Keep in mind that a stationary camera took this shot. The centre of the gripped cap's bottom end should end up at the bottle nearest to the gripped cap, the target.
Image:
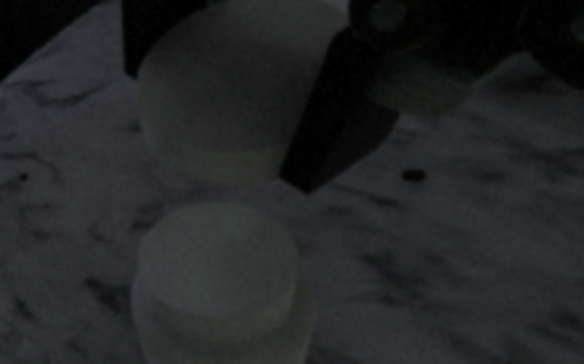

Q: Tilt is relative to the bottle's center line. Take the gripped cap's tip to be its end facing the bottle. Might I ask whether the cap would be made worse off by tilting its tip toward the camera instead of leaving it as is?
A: No

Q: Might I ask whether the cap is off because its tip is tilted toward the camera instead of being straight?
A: No

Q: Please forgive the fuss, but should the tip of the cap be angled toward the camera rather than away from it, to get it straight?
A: Yes

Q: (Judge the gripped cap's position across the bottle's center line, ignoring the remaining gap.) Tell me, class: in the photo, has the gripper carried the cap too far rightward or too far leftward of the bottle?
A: It has carried it too far rightward.

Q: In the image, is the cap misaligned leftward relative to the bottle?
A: No

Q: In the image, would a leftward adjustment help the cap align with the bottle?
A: Yes

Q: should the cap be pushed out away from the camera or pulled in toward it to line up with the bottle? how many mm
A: pulled in toward the camera, 21.4 mm
